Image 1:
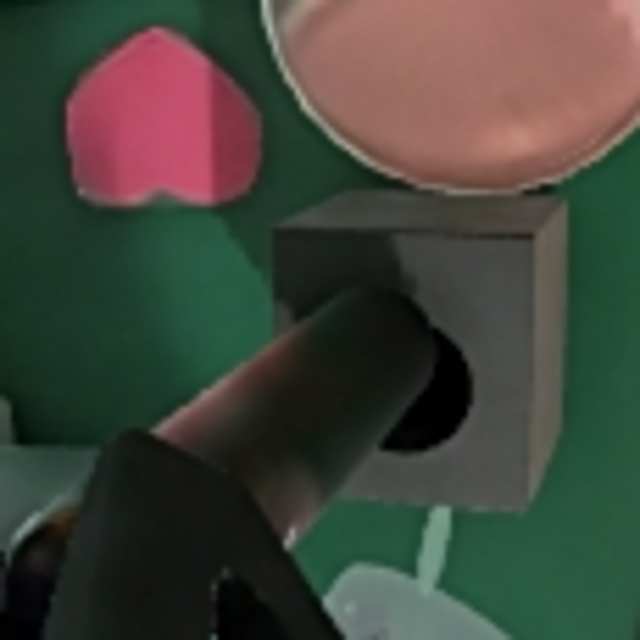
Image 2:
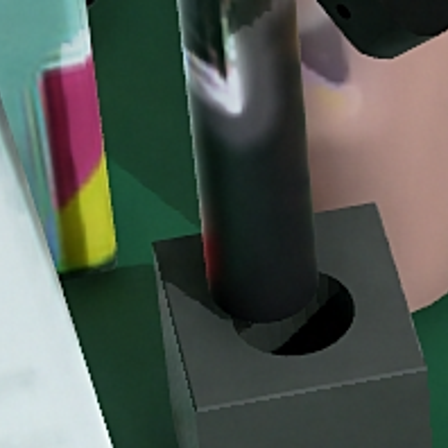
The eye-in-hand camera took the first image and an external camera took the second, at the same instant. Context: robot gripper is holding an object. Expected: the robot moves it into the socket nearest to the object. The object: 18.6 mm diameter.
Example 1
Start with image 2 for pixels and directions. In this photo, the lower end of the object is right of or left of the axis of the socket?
Left

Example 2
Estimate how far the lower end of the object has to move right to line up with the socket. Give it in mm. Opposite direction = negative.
4.5

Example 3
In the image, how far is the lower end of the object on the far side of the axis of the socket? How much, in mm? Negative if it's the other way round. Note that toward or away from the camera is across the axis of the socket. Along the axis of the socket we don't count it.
5.6

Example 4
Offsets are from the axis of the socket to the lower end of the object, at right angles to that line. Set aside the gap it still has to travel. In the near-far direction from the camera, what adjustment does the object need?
Move it nearer the camera.
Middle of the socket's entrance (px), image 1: (403, 386)
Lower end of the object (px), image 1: (376, 346)
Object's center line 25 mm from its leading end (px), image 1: (331, 388)
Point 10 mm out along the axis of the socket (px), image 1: (387, 404)
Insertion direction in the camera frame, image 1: [0.35, -0.29, 0.89]
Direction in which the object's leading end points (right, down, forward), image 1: [0.35, -0.28, 0.89]
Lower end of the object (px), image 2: (264, 286)
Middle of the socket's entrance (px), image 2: (293, 312)
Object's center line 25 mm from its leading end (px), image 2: (253, 178)
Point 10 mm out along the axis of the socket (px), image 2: (289, 269)
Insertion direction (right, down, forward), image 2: [0.02, 0.69, 0.72]
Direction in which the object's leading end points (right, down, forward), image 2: [0.02, 0.69, 0.72]
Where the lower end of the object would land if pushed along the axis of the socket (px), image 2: (264, 291)
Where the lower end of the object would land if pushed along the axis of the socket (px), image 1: (378, 344)

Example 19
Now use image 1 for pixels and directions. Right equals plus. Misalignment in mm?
-4.0 mm

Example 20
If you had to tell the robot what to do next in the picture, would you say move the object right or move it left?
I'd say move it right.
